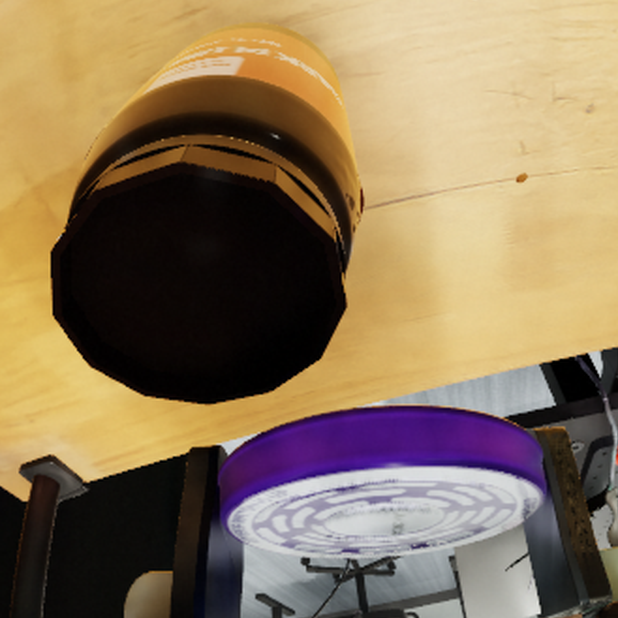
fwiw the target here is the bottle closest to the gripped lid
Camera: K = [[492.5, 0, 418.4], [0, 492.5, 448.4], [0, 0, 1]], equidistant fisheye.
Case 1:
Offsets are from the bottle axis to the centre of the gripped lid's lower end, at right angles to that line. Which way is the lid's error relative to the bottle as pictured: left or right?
Right
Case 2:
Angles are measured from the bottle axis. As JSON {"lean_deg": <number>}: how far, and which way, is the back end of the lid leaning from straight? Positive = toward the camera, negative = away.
{"lean_deg": -9.3}
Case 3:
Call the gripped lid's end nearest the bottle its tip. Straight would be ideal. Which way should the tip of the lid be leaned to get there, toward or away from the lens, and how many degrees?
Away from the lens, 9.3°
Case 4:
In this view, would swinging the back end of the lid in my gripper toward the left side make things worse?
Yes
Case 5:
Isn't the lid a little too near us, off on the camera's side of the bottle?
No
